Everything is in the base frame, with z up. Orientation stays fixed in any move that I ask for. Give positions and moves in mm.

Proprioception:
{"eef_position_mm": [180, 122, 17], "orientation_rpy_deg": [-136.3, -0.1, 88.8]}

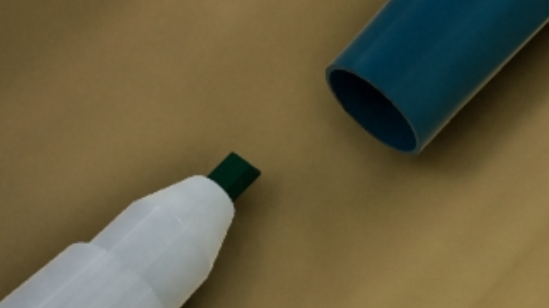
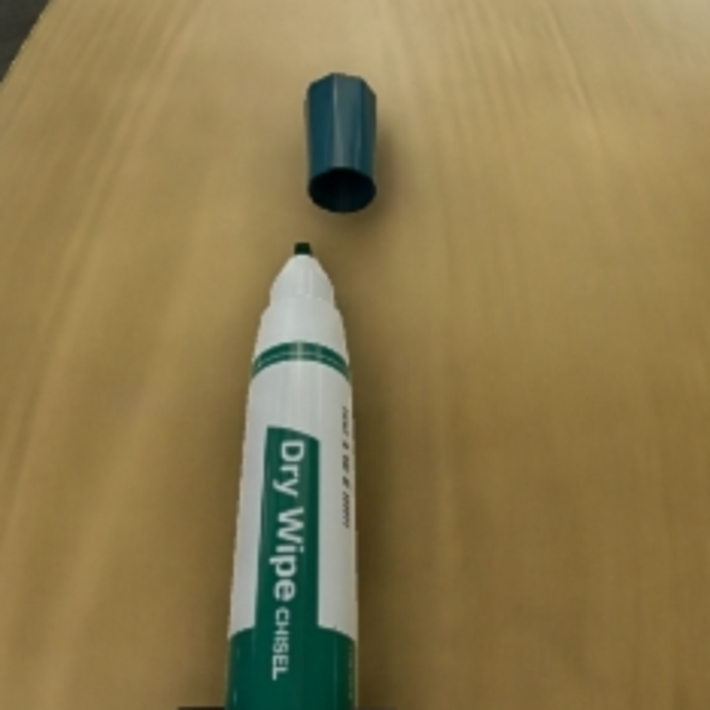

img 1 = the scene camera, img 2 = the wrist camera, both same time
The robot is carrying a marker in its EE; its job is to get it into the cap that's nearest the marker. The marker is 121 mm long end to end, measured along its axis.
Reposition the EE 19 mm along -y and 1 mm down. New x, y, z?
[180, 103, 16]
